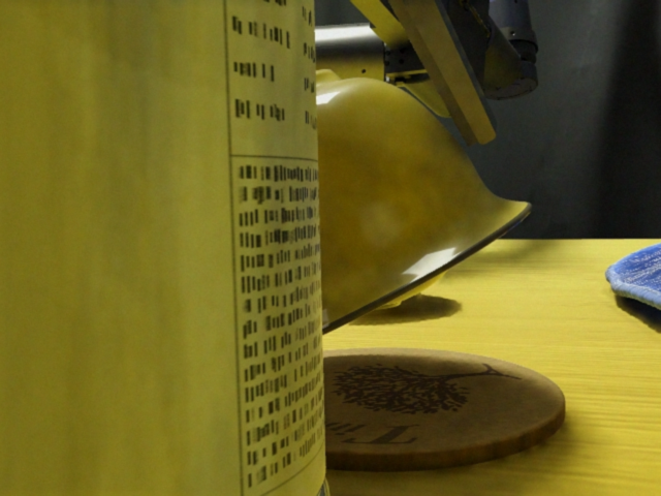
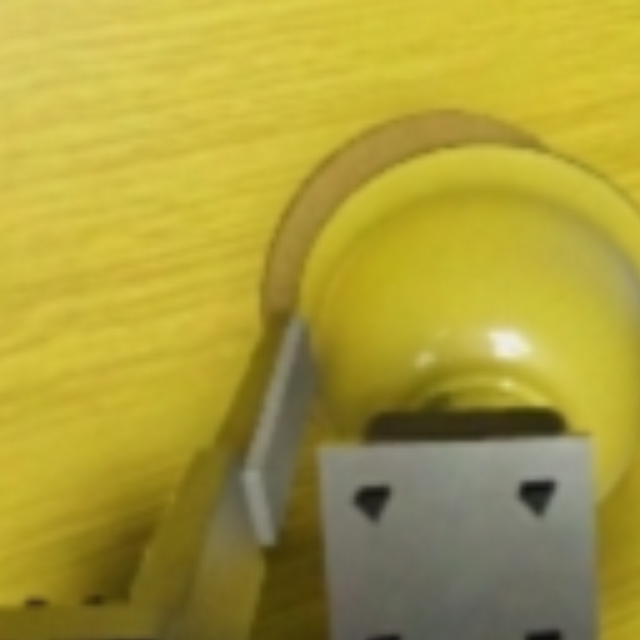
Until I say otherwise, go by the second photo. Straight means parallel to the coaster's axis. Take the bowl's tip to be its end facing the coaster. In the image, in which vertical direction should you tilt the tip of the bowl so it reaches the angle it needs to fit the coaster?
Down
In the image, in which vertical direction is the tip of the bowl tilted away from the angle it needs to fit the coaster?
Up
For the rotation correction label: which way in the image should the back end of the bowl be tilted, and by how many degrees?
Right, 25°
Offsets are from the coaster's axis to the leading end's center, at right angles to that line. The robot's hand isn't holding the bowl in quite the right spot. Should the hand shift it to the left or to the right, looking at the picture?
It should shift it to the right.
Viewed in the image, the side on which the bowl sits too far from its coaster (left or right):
Left
